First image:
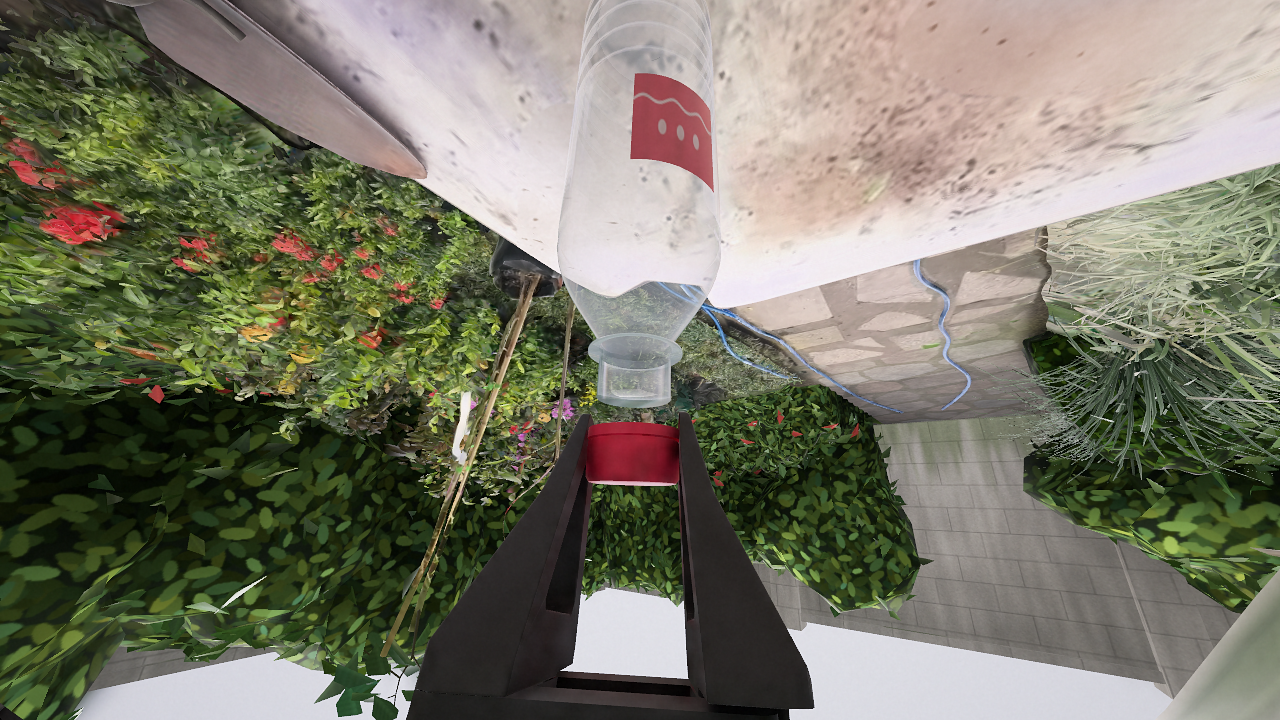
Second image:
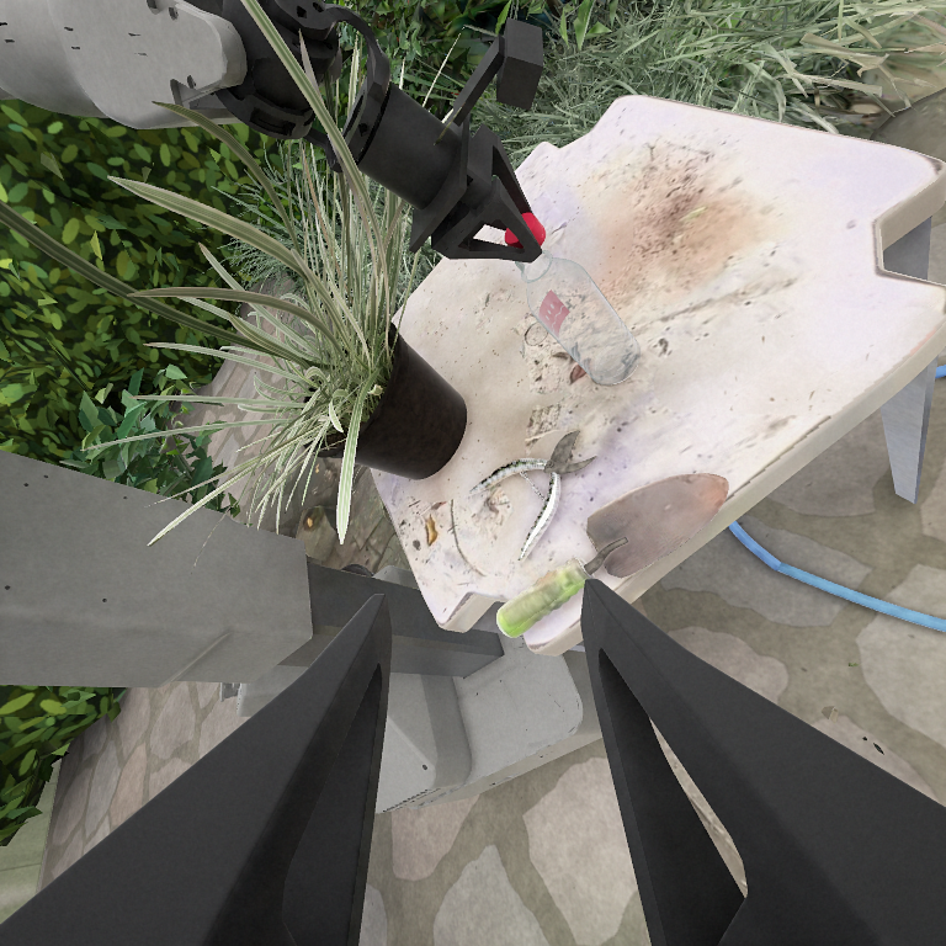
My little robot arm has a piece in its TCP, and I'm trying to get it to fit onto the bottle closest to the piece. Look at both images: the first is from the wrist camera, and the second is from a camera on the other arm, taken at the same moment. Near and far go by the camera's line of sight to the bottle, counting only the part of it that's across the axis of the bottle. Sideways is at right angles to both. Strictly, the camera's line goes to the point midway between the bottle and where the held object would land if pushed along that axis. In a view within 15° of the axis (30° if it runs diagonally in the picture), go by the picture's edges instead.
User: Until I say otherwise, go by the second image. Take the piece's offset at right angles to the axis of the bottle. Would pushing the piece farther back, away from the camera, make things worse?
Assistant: No
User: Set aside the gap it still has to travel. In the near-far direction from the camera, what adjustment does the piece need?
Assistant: Move it farther from the camera.
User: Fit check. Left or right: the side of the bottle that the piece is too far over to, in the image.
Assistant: Right
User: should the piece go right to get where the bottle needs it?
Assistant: no
